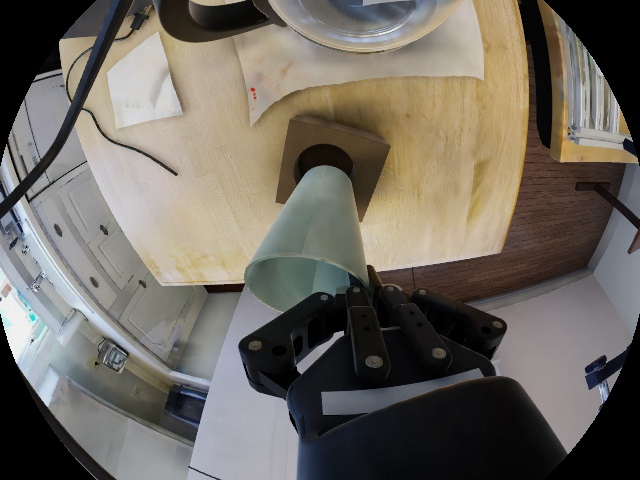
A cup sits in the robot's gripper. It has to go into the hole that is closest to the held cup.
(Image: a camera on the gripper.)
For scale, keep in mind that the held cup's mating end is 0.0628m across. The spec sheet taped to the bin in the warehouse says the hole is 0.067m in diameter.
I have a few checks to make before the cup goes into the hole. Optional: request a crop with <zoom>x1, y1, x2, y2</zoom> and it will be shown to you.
<zoom>180, 100, 430, 350</zoom>
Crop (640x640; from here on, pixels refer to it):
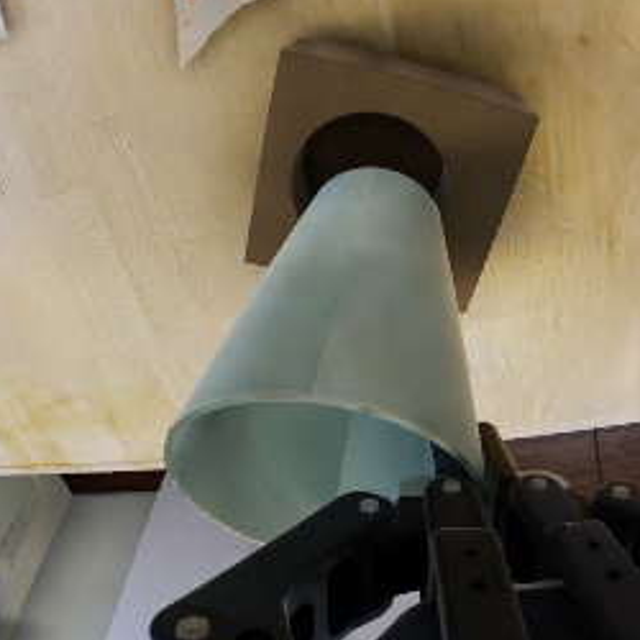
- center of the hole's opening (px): (368, 188)
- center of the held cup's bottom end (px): (375, 223)
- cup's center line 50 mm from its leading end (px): (359, 303)
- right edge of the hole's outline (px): (447, 198)
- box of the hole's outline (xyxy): [290, 111, 448, 258]
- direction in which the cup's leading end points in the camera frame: [0.13, -0.73, 0.67]
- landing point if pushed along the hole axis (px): (376, 212)
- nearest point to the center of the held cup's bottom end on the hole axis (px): (367, 198)

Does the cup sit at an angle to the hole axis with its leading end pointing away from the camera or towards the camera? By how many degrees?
towards, 10°

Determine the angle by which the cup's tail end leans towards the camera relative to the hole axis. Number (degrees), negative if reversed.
-10

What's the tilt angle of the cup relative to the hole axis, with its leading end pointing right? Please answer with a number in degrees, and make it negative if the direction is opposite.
3

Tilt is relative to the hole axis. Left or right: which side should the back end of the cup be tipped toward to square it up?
Right

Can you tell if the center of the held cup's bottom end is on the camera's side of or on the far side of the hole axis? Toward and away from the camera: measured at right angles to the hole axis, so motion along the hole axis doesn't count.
far side

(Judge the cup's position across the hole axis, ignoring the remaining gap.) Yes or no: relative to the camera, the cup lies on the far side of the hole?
Yes
